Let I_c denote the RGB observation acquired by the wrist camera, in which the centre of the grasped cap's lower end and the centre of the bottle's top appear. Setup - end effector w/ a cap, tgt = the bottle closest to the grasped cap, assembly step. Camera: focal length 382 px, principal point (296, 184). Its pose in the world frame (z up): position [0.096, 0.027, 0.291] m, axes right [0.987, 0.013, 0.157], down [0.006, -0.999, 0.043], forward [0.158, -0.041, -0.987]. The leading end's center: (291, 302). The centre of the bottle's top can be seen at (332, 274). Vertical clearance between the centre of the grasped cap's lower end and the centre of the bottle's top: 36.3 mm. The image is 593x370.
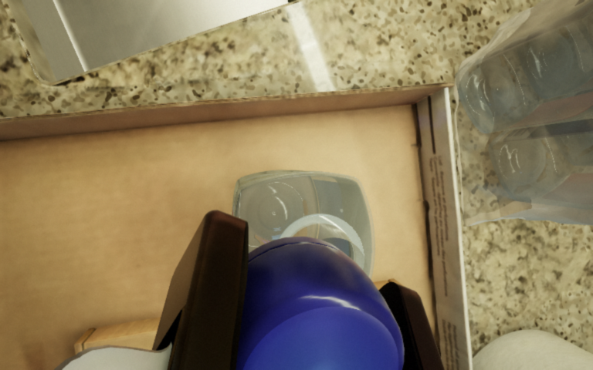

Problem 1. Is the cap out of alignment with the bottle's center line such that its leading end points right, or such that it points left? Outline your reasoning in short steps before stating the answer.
Leading end at (291, 302)
10 mm back along its center line: (303, 332)
If it were straight, that would be at (299, 321)
The difference has a component of 4.1 px right
At about 5.45 px/mm, that's 4.1 / 5.45 = 0.8 mm
Its back end leans asin(0.8 / 10) = 5° that way, so its leading end points left
Final answer: left

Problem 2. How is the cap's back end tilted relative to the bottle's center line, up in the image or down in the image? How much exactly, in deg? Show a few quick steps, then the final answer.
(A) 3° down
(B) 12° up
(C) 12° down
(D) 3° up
Leading end at (291, 302)
10 mm back along its center line: (303, 332)
If it were straight, that would be at (299, 321)
The difference has a component of 11.2 px down in the image
At about 5.42 px/mm, that's 11.2 / 5.42 = 2.1 mm
Its back end leans asin(2.1 / 10) = 12° that way, so its leading end points up in the image
Final answer: C

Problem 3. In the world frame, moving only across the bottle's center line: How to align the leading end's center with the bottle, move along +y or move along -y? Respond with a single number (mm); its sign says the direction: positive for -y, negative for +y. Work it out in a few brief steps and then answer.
Move right ≈ 18.1 mm, along [1.00, 0.01, 0.00]
Move down in the image ≈ 5.0 mm, along [0.01, -1.00, 0.00]
y: 18.1 × 0.01 + 5.0 × -1.0 = -4.8 mm
Final answer: 4.8

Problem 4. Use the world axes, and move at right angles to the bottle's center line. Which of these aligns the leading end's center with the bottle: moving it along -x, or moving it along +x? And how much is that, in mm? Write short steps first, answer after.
Move right ≈ 18.1 mm, along [1.00, 0.01, 0.00]
Move down in the image ≈ 5.0 mm, along [0.01, -1.00, 0.00]
x: 18.1 × 1.0 + 5.0 × 0.01 = 18.2 mm
Final answer: 18.2 mm +x

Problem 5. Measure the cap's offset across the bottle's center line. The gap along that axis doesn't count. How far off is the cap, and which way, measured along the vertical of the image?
5.0 mm toward the top

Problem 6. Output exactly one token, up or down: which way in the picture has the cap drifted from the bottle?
up

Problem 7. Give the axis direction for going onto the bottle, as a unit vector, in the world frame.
[0.00, 0.00, -1.00]

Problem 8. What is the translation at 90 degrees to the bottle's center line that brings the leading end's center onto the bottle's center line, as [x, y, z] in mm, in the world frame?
[18.1, -4.8, 0.0]
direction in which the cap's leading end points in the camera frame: [-0.23, -0.25, 0.94]
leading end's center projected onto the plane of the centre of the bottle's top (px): (273, 260)
